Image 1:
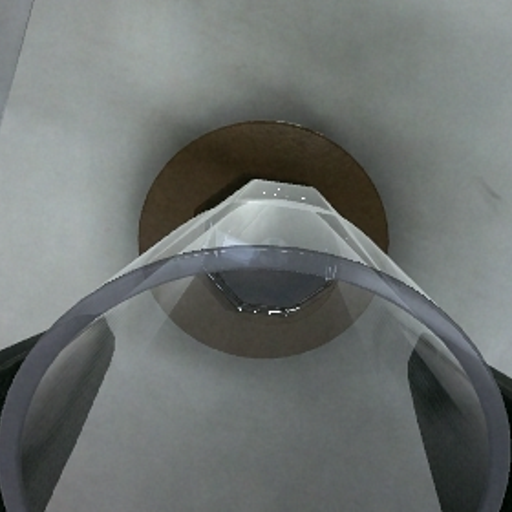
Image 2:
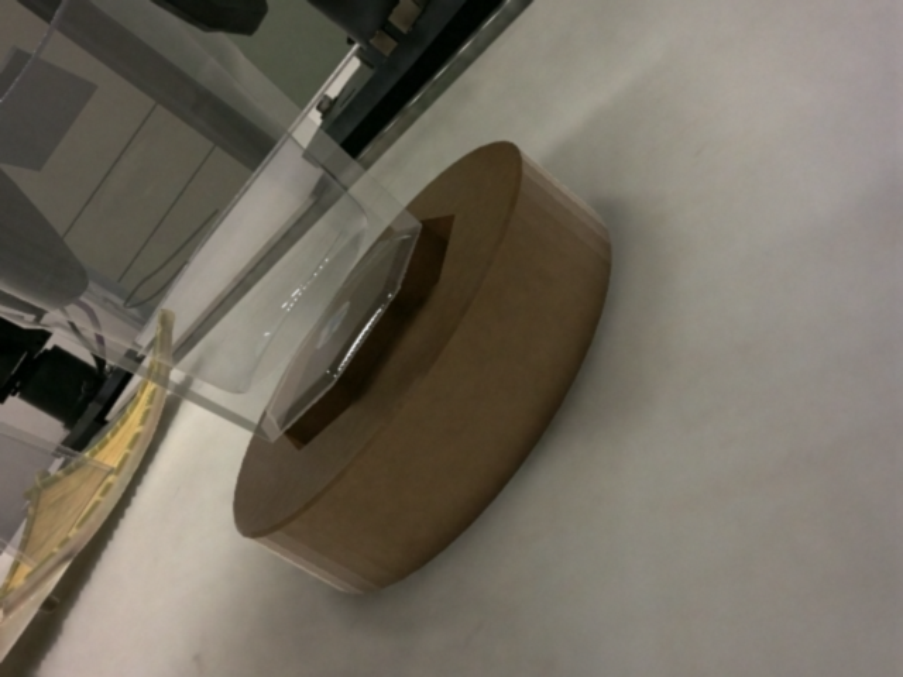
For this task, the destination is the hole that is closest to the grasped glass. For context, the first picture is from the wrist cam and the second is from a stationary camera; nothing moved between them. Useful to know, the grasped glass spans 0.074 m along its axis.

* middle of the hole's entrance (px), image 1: (264, 248)
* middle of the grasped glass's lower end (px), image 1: (274, 250)
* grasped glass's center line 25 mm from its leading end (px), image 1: (271, 289)
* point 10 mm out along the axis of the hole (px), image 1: (262, 260)
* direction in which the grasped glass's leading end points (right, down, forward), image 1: [-0.02, -0.22, 0.98]
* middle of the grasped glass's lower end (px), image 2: (338, 329)
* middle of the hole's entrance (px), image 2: (364, 326)
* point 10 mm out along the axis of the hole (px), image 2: (319, 295)
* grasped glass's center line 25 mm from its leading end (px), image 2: (223, 248)
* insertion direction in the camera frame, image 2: [0.77, 0.55, 0.33]
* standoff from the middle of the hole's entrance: 3.3 mm
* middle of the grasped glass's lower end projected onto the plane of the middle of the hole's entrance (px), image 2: (353, 339)
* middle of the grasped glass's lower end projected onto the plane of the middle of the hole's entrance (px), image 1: (274, 247)

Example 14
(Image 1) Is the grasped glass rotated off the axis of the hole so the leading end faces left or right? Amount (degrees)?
0.5° left

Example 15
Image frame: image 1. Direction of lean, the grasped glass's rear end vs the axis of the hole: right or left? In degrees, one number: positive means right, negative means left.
0.5

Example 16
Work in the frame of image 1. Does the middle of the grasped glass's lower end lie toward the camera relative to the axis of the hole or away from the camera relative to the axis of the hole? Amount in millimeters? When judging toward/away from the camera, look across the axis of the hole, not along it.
0.8 mm toward

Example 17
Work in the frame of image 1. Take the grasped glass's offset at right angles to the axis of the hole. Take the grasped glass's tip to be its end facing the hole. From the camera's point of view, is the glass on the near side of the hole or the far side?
The near side.

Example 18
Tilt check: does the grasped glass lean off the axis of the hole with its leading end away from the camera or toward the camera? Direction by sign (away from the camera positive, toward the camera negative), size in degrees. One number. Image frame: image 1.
-1.9
